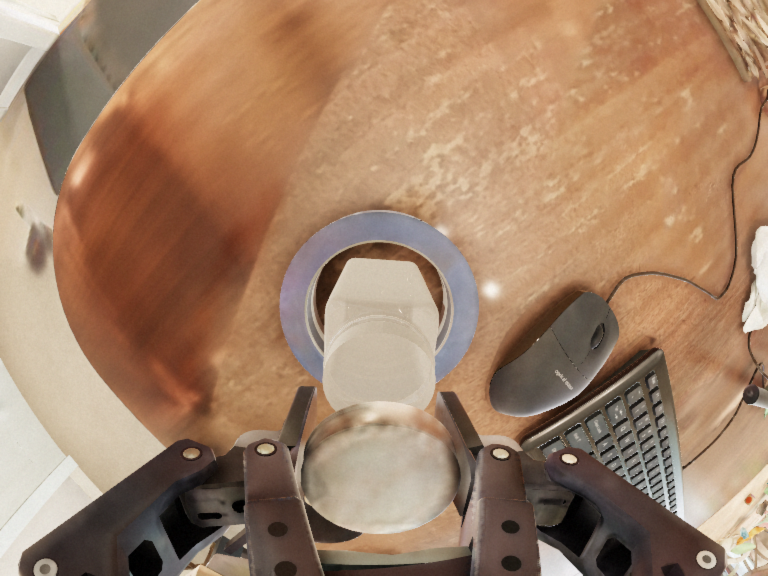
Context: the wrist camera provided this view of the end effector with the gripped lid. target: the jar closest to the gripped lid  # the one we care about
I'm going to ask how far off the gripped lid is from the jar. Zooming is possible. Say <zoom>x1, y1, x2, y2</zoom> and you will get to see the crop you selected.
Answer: <zoom>230, 300, 500, 570</zoom>
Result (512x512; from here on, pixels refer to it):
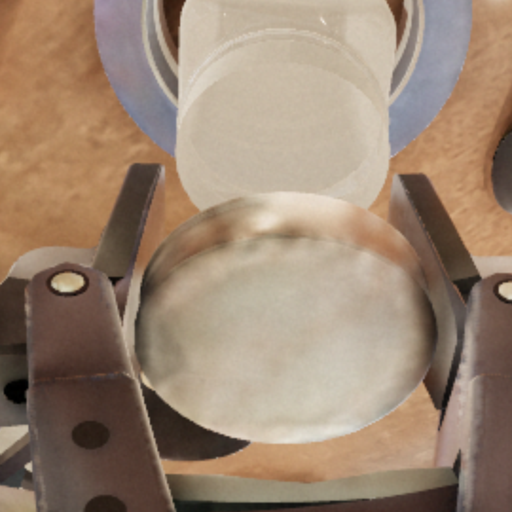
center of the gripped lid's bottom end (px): (284, 311)
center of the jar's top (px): (282, 161)
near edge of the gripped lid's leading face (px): (285, 189)
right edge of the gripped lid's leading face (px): (427, 306)
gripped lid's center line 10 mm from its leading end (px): (284, 354)
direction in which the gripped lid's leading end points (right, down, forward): [-0.02, -0.20, 0.98]
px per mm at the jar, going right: 6.0
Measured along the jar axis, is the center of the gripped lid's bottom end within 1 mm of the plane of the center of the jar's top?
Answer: no
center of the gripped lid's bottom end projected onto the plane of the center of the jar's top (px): (284, 239)
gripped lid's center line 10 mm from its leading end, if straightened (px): (284, 357)
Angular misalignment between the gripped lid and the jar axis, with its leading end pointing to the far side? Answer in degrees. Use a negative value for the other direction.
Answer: 3.7
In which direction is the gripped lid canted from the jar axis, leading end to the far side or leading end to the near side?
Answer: far side
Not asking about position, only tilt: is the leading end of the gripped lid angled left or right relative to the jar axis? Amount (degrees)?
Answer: left, 0.4 degrees
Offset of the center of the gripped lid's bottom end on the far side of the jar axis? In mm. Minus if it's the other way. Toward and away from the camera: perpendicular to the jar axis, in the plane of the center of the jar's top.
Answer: 17
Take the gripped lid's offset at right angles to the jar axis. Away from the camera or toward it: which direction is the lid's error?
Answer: Away from the camera.
